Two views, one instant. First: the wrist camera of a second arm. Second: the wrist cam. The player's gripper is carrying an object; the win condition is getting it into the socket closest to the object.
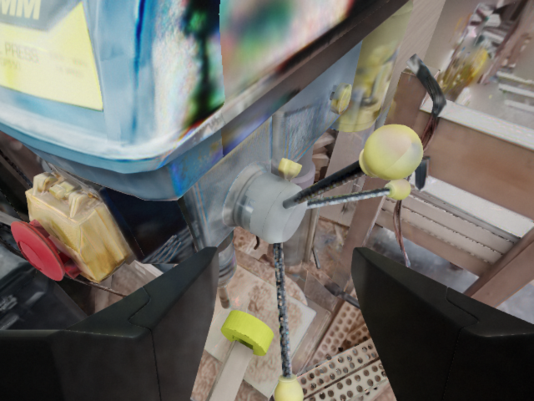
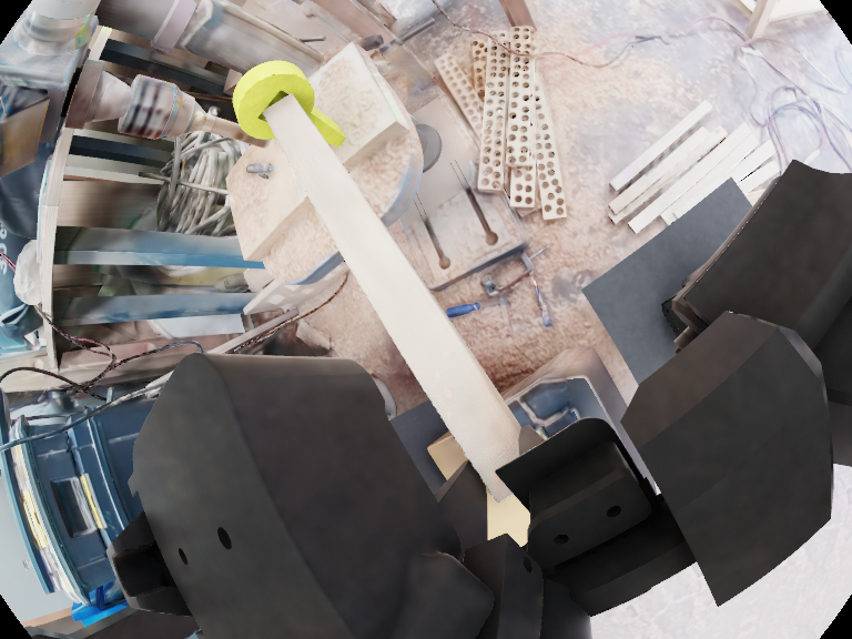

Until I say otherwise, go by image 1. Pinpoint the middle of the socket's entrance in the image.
[242, 342]
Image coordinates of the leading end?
[242, 346]
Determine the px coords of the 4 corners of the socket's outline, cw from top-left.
[232, 334], [253, 345], [252, 349], [232, 338]
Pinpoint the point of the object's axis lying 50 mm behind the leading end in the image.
[225, 386]
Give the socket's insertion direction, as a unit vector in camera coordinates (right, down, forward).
[0.43, -0.68, 0.60]
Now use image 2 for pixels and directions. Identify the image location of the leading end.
[280, 108]
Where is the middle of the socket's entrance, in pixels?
[276, 108]
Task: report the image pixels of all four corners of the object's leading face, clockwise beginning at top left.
[261, 111], [291, 92], [298, 105], [269, 123]
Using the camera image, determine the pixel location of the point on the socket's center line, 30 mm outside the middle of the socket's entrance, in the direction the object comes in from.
[285, 127]
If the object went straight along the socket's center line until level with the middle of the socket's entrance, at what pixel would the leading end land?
[279, 106]
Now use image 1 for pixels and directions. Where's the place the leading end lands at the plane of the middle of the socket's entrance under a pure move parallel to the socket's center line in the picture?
[244, 343]
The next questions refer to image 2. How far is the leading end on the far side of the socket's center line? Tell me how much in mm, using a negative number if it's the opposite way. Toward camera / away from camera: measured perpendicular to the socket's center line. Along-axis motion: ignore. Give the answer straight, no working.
-0.7
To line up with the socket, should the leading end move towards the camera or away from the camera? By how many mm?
Away, 0.7 mm
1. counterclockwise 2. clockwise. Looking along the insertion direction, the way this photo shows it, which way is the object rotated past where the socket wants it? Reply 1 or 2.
2
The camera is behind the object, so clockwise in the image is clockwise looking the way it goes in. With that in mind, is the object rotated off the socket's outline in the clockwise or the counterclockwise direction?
It's rotated off in the clockwise direction.
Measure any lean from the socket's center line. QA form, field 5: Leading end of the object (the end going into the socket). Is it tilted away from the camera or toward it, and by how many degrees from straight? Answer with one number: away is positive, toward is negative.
3°
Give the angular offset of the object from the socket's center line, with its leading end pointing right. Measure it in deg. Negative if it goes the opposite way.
-3
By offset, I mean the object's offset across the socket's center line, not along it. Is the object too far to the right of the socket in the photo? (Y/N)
Y
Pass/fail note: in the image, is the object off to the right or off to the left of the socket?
Off to the right
